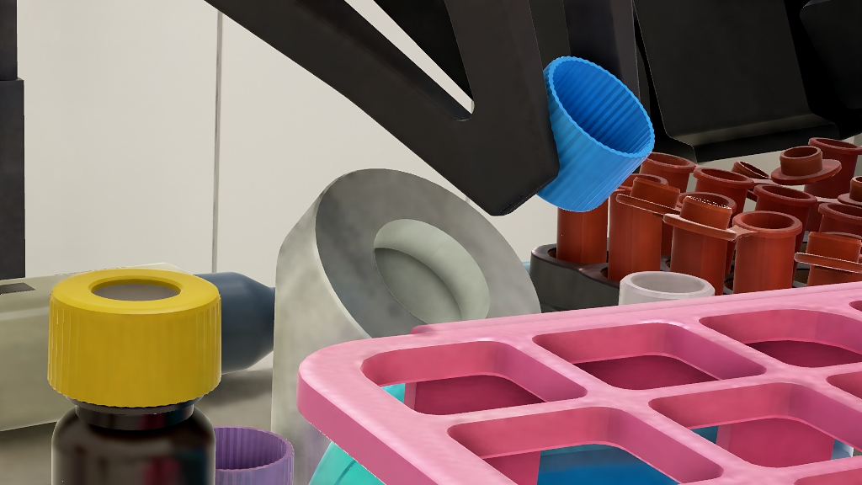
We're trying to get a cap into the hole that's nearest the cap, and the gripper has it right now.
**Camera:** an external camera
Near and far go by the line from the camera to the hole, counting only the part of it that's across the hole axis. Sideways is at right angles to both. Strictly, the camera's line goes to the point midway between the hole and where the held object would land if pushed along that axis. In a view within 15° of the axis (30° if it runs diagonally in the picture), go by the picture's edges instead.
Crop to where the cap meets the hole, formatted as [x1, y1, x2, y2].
[300, 0, 730, 430]
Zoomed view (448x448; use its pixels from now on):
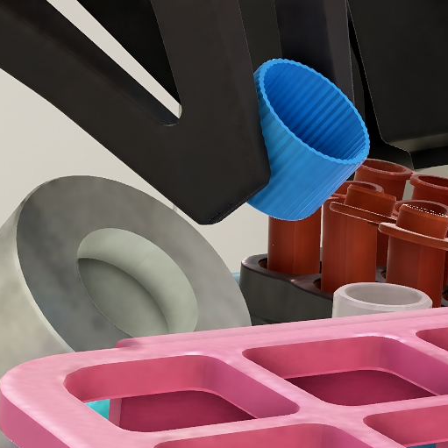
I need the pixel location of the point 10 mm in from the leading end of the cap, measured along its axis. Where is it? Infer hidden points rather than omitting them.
(298, 128)
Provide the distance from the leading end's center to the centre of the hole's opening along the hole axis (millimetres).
33 mm
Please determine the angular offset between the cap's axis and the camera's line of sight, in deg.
59°
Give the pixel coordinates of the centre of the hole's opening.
(138, 285)
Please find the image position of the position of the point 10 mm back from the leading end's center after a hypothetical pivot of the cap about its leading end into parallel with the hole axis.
(298, 129)
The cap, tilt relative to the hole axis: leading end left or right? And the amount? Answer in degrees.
0°
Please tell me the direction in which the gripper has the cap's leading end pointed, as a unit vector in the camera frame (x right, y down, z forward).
[-0.54, 0.60, 0.59]
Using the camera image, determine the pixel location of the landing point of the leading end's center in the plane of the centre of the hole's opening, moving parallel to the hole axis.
(144, 293)
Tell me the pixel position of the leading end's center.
(259, 170)
